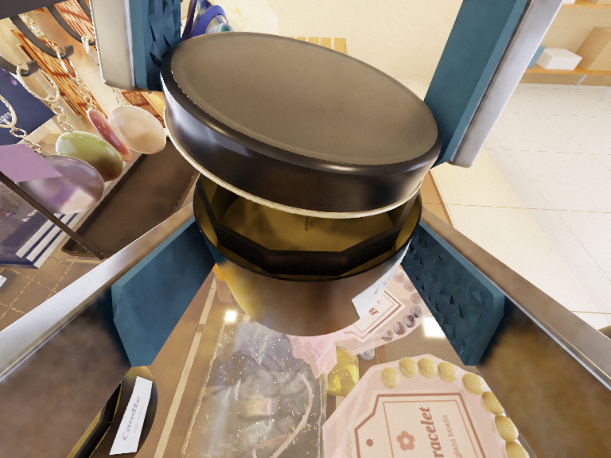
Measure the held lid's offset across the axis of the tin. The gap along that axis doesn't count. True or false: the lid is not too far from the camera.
False
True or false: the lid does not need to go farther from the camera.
True
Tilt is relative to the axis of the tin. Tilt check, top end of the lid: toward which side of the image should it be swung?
Left
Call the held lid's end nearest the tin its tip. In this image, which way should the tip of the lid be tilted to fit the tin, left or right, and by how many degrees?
Right, 12 degrees
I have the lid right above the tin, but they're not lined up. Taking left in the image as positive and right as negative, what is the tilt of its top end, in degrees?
-12°
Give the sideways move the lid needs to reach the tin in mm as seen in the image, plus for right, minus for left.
+0.6 mm
